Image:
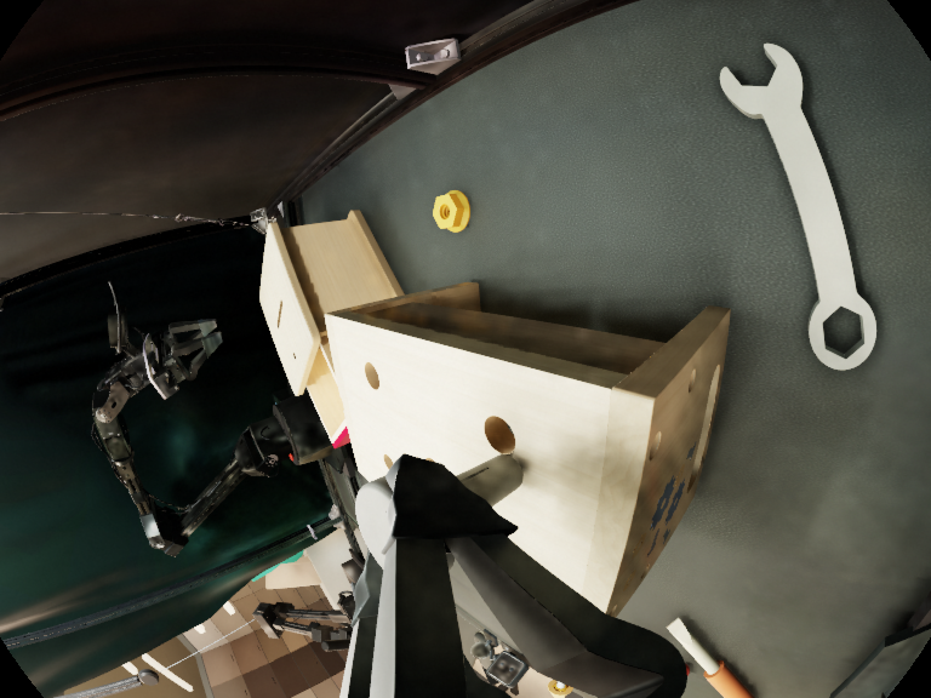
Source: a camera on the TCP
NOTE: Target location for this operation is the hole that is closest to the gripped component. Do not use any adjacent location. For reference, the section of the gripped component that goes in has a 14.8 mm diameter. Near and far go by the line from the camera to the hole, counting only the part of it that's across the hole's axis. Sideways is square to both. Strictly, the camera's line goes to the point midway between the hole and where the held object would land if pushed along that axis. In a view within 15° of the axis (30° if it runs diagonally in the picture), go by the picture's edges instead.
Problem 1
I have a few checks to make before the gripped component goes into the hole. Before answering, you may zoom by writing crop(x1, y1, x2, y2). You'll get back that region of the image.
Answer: crop(430, 390, 600, 560)
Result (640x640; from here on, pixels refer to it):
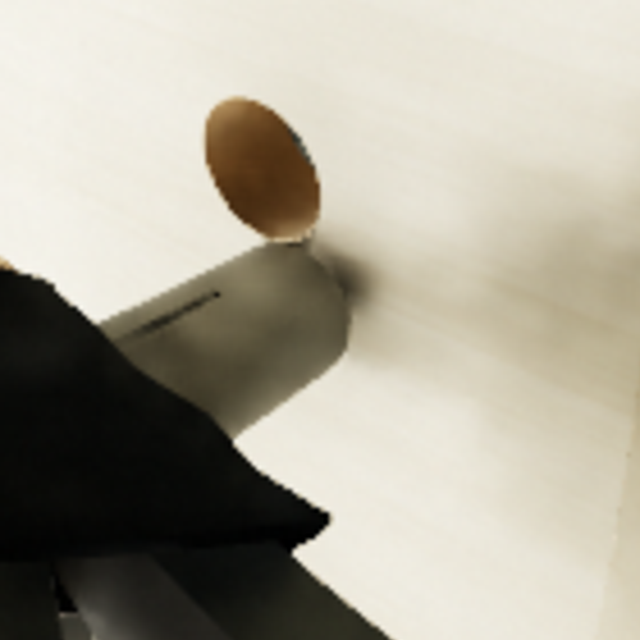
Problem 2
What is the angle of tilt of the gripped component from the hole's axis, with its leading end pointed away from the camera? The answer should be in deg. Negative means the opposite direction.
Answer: +9
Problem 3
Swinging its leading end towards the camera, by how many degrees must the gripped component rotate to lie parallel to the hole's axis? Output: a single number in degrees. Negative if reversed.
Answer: +9
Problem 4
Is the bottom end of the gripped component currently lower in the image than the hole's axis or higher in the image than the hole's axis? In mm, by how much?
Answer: Lower, 13.2 mm
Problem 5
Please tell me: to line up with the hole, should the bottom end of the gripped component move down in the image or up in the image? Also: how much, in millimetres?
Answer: Up, 13.2 mm
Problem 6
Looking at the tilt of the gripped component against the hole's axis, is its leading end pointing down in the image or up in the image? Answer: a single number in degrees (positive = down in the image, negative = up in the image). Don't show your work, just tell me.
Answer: +3
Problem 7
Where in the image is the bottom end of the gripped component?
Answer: (291, 308)
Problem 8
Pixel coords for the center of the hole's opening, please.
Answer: (260, 170)
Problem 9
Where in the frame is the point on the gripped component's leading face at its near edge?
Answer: (338, 281)
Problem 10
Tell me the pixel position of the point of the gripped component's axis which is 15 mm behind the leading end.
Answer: (191, 368)
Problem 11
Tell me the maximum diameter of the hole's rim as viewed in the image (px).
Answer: 157 px
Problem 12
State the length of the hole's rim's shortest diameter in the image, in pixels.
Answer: 97 px
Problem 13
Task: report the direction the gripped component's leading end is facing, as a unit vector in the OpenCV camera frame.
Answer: [0.68, -0.13, 0.72]
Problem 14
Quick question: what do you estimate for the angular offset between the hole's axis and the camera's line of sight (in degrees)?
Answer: 52 degrees
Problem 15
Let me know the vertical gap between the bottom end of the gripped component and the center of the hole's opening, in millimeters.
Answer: 3.1 mm
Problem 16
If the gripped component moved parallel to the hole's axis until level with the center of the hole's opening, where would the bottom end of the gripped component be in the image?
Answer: (312, 294)
